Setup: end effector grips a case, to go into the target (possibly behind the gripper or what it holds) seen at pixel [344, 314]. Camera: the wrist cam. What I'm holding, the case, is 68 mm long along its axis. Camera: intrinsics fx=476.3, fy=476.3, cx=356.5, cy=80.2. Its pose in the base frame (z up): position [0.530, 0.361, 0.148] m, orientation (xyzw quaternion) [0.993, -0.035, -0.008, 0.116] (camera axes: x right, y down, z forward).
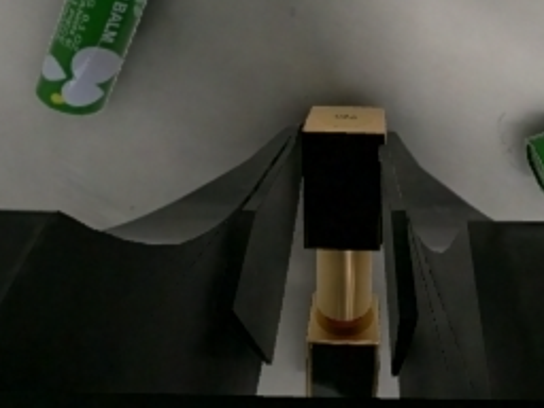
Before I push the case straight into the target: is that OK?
Not yet. Move the case 1.6 mm to the far side. Then push it straight in.

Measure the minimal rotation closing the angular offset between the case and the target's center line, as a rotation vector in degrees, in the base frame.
[-1, 0, -1]

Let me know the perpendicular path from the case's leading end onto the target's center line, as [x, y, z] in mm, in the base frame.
[0.2, 0.0, -1.6]

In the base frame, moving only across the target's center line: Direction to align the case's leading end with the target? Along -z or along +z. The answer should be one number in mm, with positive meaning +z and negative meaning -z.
-1.6

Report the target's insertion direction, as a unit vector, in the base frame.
[-0.10, -0.99, 0.00]

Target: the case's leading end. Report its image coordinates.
(343, 315)

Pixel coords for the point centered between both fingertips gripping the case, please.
(346, 123)

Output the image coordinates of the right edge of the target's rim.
(373, 315)

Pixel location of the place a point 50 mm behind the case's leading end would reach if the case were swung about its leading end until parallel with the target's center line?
(348, 173)

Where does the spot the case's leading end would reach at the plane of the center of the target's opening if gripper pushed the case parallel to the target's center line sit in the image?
(343, 318)
